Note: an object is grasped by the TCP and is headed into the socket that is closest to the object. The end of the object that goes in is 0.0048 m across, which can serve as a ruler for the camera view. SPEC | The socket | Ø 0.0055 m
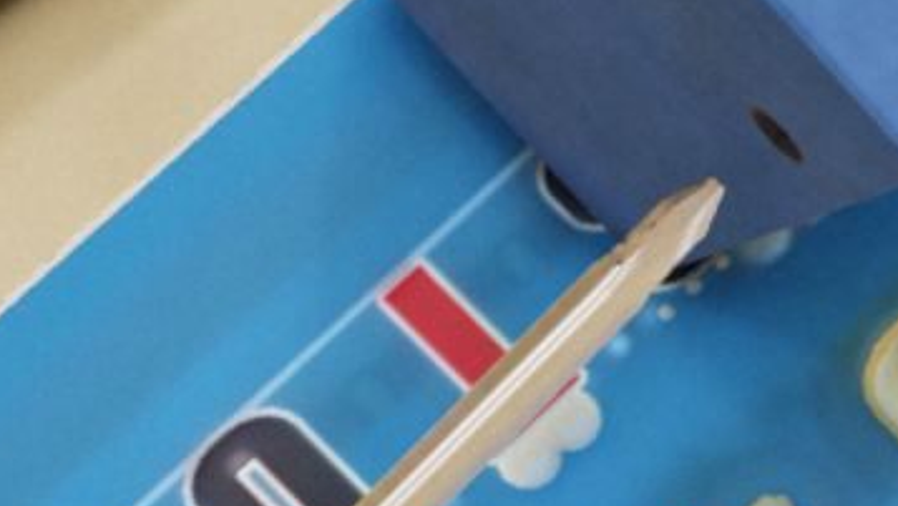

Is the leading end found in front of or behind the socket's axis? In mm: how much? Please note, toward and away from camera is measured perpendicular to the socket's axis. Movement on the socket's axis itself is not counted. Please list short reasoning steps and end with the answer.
Leading end at (718, 182), socket at (776, 135)
Gap along the axis ≈ 4.7 mm
Pushed straight in, it lands at (763, 140)
Its miss has a component of 13.3 px away from the viewer
Scale that way ≈ 3.06 px/mm
Offset = 13.3 / 3.06 = 4.3 mm
Final answer: behind, 4.3 mm
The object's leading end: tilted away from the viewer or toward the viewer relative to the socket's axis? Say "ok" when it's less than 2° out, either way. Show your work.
If it were straight, the object would be seen about 78° from end-on
It's seen about 83° from end-on
Its back end leans 83 - 78 = 5° away from the viewer, so its leading end points toward the viewer
Final answer: toward
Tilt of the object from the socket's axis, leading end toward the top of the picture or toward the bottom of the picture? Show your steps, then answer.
Leading end at (718, 182)
30 mm back along its center line: (432, 472)
If it were straight, that would be at (424, 460)
The difference has a component of 14.5 px toward the bottom of the picture
At about 13.73 px/mm, that's 14.5 / 13.73 = 1.1 mm
Its back end leans asin(1.1 / 30) = 2° that way, so its leading end points toward the top of the picture
Final answer: up
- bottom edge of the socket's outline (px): (802, 162)
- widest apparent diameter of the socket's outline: 74 px
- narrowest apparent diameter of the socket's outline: 17 px
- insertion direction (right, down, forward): [0.70, -0.68, 0.20]
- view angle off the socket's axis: 77°
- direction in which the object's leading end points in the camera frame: [0.69, -0.71, 0.10]
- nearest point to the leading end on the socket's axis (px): (731, 178)
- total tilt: 6°
